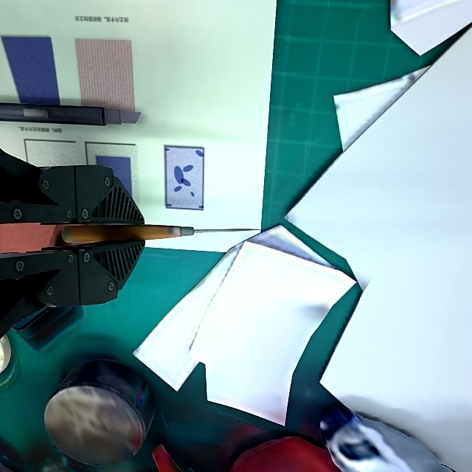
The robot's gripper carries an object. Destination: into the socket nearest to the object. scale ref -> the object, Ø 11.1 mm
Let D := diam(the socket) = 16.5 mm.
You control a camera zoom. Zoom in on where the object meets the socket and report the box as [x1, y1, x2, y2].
[50, 170, 150, 270]
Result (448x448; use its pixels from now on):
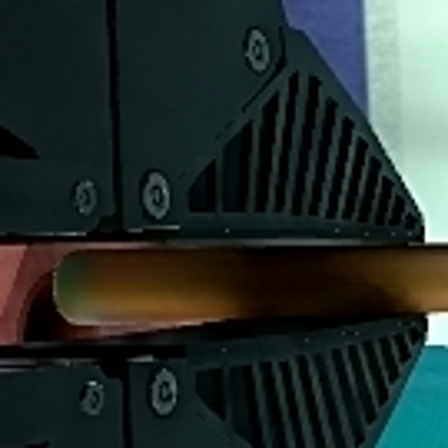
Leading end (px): (67, 287)
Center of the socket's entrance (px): (59, 334)
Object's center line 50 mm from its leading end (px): (410, 279)
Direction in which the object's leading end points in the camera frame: [-1.00, 0.02, -0.05]
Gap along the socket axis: 3.1 mm
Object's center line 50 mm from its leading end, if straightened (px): (398, 303)
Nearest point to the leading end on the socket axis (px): (79, 334)
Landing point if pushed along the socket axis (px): (47, 286)
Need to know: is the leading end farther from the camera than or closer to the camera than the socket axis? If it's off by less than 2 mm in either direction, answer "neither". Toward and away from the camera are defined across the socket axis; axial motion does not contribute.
Closer
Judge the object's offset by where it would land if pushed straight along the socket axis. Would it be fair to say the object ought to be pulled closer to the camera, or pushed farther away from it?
pushed
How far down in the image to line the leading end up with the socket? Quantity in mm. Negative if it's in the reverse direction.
7.0
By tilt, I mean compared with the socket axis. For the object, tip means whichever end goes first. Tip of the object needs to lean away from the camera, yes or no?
Yes
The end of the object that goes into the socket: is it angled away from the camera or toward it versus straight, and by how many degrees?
Toward the camera, 6°
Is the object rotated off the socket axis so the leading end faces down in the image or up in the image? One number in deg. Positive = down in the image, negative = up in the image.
4
